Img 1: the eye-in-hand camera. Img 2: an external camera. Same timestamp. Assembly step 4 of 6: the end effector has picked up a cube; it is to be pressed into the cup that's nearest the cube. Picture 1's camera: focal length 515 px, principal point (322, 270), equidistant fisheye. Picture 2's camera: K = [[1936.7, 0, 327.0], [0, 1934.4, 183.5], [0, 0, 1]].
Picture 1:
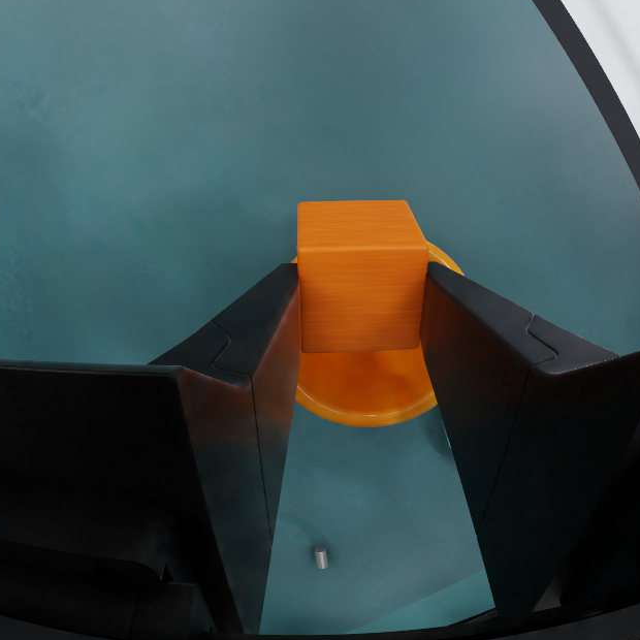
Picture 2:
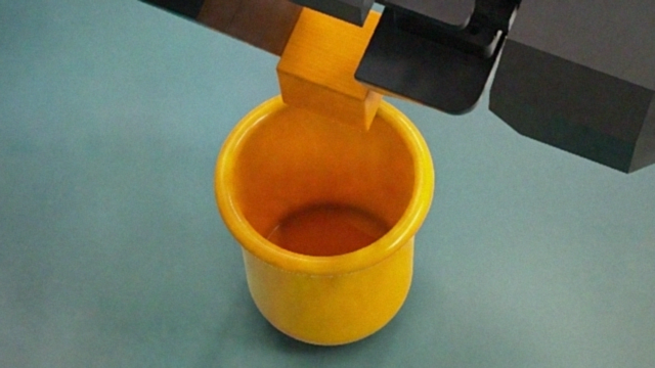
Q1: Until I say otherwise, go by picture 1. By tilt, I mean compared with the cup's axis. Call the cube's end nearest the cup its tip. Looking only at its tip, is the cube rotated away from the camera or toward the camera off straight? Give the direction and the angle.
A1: Toward the camera, 12°
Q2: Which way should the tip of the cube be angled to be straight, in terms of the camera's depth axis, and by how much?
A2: Away from the camera, 12°
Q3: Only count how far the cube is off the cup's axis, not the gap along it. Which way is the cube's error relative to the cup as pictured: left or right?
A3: Left
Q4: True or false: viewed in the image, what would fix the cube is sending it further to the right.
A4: True
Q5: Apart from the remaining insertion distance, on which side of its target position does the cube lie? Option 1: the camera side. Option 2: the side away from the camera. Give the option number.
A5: 1
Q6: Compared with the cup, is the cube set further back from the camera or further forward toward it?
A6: Further forward
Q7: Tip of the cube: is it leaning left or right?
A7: Left.
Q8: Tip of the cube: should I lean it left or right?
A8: Right.
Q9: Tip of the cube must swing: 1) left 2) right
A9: 2
